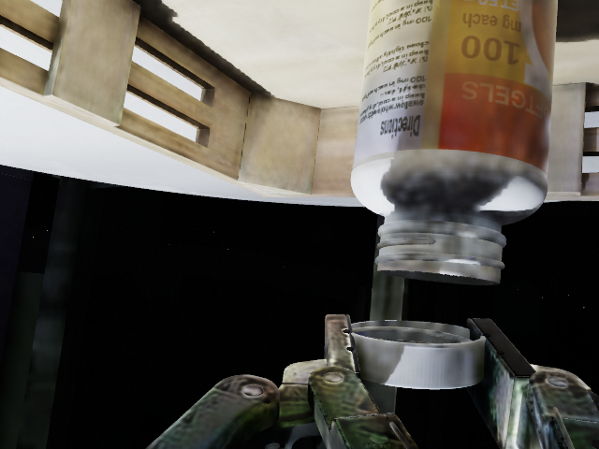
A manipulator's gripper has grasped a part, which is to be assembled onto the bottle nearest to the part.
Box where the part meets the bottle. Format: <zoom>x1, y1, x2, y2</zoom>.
<zoom>240, 159, 530, 449</zoom>
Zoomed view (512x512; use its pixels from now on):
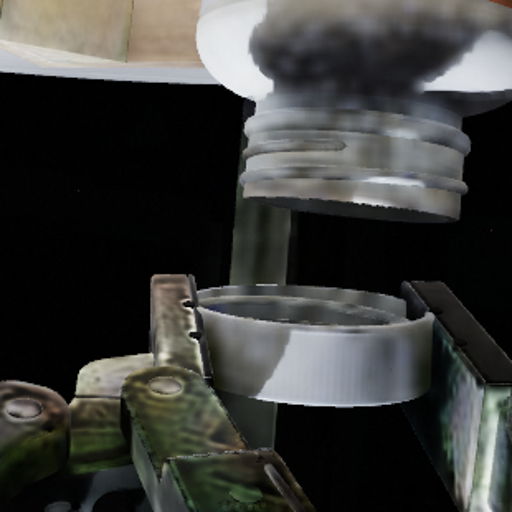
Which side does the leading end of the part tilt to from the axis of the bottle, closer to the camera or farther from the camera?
Closer
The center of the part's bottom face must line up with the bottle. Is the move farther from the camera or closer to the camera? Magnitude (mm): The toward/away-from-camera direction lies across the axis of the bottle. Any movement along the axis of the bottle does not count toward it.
Can't tell exactly from this view: probably between 3.0 mm closer and 13.0 mm farther. I'd look again from closer, or from another side.
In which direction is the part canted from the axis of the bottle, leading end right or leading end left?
Left
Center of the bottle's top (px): (348, 210)
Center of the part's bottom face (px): (306, 303)
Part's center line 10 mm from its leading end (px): (304, 364)
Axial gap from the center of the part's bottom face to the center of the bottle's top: 16.0 mm
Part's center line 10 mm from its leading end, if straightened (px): (300, 365)
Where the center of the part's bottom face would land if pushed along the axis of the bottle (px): (314, 206)
